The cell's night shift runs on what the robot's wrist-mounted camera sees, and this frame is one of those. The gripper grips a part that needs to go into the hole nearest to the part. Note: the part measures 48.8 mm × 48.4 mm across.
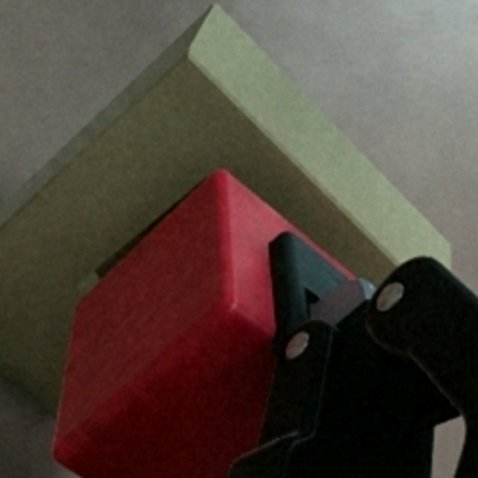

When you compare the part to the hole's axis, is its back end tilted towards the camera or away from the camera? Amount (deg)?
Towards, 3°
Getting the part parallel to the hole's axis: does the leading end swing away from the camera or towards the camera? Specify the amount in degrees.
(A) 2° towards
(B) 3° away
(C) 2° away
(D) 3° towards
D
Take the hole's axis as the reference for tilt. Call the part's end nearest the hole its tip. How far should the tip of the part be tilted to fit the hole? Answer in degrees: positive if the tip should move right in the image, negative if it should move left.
+12°
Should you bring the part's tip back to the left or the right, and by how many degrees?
The right, 12°
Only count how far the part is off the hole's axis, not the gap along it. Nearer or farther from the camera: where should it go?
farther
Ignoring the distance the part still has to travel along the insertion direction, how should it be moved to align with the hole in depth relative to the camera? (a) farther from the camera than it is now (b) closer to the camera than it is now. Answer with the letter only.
a
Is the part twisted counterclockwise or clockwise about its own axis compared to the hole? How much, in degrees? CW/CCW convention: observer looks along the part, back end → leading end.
Counterclockwise, 1°
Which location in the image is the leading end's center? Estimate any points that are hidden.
(225, 297)
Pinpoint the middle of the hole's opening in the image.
(214, 300)
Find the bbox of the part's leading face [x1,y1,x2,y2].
[73, 162, 375, 411]
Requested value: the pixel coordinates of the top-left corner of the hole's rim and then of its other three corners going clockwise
(74, 286), (211, 172), (360, 314), (217, 409)
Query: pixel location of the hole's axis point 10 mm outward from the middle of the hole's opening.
(207, 324)
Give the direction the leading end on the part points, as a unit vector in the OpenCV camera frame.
[-0.05, -0.53, 0.85]
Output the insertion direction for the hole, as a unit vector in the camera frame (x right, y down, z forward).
[0.16, -0.53, 0.83]
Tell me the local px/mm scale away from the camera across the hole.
3.2
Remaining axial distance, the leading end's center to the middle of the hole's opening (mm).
19 mm
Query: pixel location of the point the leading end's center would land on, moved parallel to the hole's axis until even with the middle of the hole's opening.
(238, 252)
